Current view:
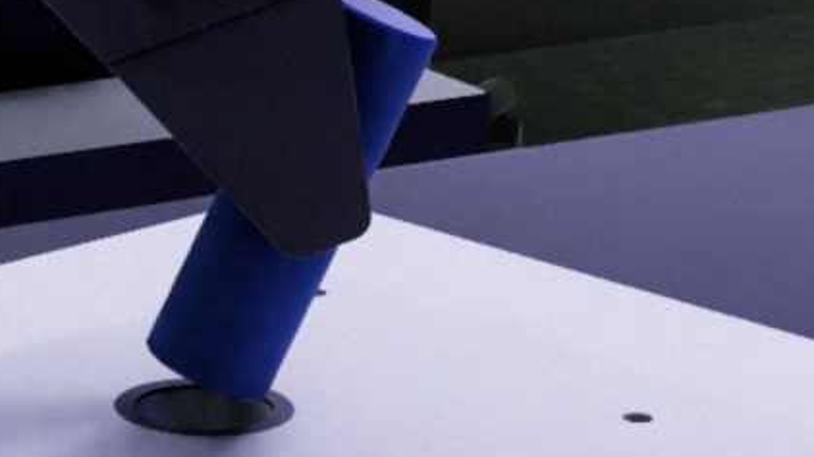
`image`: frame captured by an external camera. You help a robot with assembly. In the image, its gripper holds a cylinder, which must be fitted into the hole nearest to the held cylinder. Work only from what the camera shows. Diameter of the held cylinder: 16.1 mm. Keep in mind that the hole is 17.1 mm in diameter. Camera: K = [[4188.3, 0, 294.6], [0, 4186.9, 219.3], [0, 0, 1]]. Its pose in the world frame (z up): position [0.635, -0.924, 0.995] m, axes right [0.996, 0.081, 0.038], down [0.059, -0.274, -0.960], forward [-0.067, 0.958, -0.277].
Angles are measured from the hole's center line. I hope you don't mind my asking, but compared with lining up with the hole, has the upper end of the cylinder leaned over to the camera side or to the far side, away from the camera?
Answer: Far side
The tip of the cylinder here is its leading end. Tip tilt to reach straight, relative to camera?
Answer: 3° away from the camera.
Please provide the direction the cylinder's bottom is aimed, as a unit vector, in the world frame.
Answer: [-0.39, -0.09, -0.92]
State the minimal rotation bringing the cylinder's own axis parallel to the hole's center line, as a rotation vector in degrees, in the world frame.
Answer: [5, -23, 0]
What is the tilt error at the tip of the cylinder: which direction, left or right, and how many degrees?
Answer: Left, 23°
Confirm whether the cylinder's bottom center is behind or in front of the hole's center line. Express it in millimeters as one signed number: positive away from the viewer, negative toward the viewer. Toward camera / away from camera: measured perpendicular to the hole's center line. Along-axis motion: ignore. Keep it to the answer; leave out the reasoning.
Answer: 0.0
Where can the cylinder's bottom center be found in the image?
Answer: (204, 371)
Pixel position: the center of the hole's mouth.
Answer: (204, 406)
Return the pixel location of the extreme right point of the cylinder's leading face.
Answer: (264, 398)
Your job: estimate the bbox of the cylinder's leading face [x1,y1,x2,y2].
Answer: [144, 339, 264, 403]
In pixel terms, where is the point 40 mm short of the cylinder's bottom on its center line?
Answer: (345, 78)
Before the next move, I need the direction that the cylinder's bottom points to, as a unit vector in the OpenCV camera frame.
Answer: [-0.43, 0.88, 0.20]
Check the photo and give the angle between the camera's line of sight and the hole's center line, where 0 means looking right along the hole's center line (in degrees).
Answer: 71°
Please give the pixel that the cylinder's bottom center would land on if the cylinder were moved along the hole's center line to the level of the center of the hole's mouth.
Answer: (203, 406)
